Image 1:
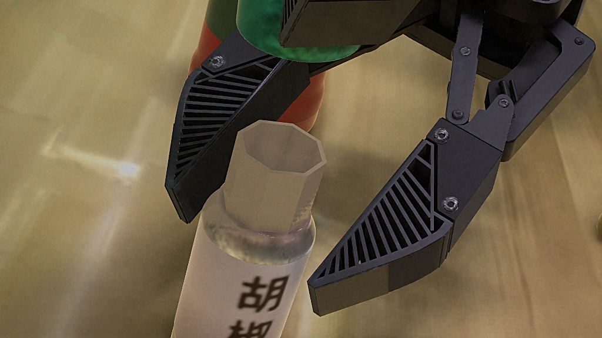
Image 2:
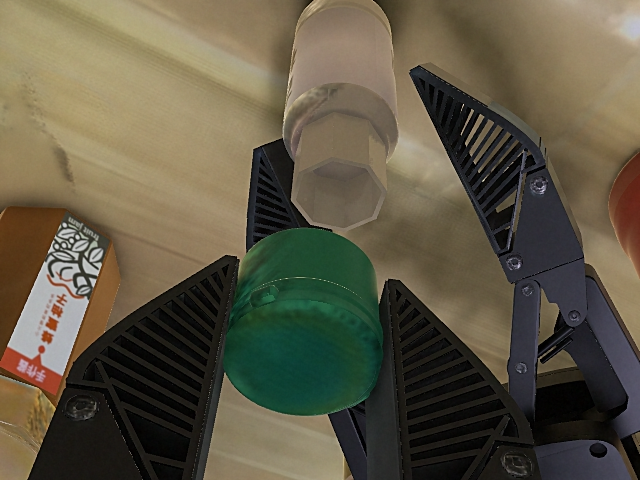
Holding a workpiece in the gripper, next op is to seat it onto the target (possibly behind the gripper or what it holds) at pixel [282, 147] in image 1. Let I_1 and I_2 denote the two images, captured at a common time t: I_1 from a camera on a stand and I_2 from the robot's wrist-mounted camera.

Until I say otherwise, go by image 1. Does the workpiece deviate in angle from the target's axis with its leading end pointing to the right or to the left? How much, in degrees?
right, 6°

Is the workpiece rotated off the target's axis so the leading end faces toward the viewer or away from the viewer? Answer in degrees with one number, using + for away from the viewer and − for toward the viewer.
+3

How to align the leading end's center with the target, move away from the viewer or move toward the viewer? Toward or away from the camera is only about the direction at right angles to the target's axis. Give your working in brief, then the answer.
Image 1: leading end at [300, 28], target at [282, 147]
Image 2: leading end at [307, 284], target at [338, 196]
Let g be the gap along the axis, d the offset away from image 1's camera, and s the offset to the right in image 1
s ≈ -4.6 mm
In image 1 it looks 30.6 mm out along the axis: 0.82 g + 0.57 d + 0.01 s = 30.6
In image 2 it looks -6.8 mm across the axis (right is positive): 0.86 d - 0.52 s = -6.8
Solving: g = 44.8 mm, d = -10.7 mm
Answer: away

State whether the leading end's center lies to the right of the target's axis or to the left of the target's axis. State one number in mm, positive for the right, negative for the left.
-4.6
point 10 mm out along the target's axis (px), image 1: [290, 120]
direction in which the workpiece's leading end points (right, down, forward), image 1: [-0.14, 0.77, 0.62]
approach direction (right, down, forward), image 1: [-0.25, 0.77, 0.58]
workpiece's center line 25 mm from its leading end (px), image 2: [302, 360]
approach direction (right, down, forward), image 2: [0.04, -0.68, 0.74]
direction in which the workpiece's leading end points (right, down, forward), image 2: [0.03, -0.59, 0.81]
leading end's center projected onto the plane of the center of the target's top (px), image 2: [315, 169]
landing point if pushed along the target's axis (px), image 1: [261, 162]
